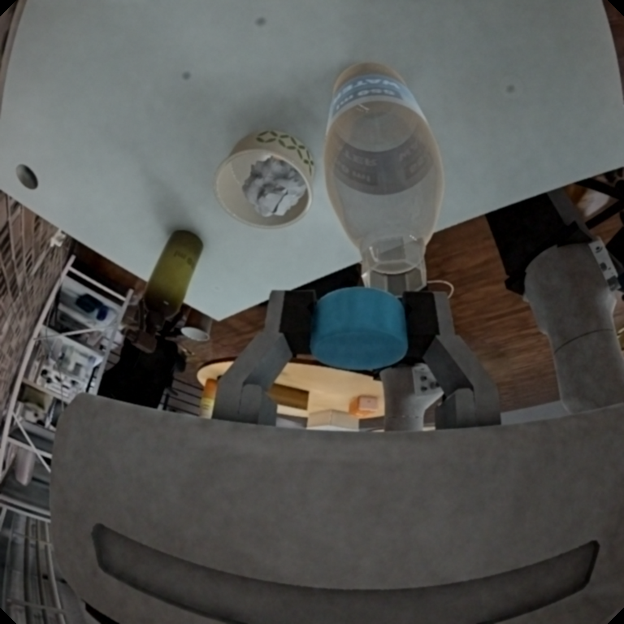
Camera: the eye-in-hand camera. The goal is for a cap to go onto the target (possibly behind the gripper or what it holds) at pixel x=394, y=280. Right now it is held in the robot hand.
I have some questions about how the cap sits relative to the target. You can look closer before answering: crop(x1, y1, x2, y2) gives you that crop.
crop(250, 230, 450, 430)
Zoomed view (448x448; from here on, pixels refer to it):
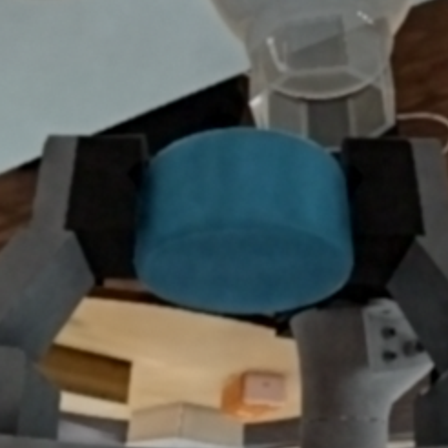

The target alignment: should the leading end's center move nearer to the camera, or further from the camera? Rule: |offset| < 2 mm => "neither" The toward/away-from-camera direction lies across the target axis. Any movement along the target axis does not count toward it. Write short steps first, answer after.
Leading end at [243, 186], target at [324, 113]
Gap along the axis ≈ 16.4 mm
Pushed straight on, it lands at [245, 99]
Its miss has a component of 16.0 px nearer to the camera
Scale that way ≈ 3.62 px/mm
Offset = 16.0 / 3.62 = 4.4 mm
Answer: Further

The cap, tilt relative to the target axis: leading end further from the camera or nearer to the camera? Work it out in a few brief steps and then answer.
Leading end at [243, 186]
10 mm back along its center line: [243, 245]
If it were straight, that would be at [241, 246]
The difference has a component of 1.0 px nearer to the camera
At about 2.98 px/mm, that's 1.0 / 2.98 = 0.3 mm
Its tail end leans asin(0.3 / 10) = 2° that way, so its leading end points further from the camera
Answer: Further

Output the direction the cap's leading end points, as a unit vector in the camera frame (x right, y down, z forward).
[0.08, -0.85, 0.53]

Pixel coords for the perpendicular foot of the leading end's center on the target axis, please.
[328, 199]
